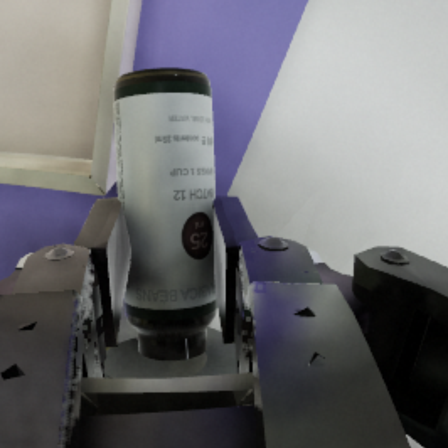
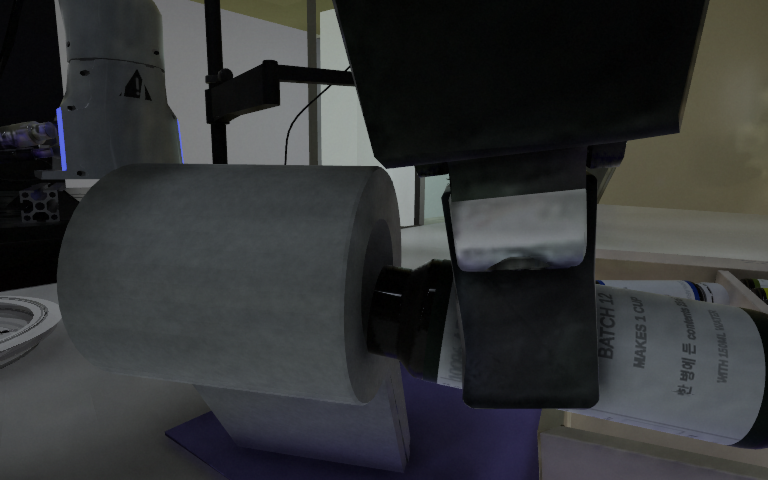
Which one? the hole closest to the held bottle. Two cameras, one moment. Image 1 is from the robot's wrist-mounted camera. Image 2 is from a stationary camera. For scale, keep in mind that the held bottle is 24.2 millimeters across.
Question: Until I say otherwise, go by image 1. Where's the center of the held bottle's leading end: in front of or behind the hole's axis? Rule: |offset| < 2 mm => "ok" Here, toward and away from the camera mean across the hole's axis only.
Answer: behind
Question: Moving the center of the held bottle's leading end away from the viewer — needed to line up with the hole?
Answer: no
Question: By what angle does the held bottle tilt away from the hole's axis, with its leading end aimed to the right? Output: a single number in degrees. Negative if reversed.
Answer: 0
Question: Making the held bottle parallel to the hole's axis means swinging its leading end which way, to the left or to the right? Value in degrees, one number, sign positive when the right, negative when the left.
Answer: 0
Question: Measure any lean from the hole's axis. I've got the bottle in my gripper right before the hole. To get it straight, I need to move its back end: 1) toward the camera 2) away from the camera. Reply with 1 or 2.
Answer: 1
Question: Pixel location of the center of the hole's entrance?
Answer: x=153, y=358
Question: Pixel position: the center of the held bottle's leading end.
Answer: x=172, y=348
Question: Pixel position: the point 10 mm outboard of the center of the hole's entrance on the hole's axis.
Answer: x=151, y=323
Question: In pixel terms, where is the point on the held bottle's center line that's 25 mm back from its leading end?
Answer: x=169, y=255
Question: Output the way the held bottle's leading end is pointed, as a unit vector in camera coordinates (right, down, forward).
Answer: [0.04, 0.97, 0.25]
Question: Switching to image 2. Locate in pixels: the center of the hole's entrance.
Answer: x=379, y=283
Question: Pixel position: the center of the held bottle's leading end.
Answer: x=378, y=308
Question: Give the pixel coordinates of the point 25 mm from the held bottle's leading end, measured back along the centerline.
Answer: x=503, y=331
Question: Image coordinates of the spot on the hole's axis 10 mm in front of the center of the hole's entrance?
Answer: x=425, y=287
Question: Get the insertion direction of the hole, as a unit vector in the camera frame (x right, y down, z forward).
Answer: [-0.97, -0.05, 0.22]
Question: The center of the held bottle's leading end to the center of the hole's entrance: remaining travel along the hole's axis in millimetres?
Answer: 1.1 mm
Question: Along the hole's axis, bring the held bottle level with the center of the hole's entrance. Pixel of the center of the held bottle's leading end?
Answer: x=373, y=308
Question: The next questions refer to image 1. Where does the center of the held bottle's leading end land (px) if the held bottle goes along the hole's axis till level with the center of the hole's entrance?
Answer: x=172, y=351
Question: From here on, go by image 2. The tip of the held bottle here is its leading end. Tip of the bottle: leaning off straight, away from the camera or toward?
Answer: Toward
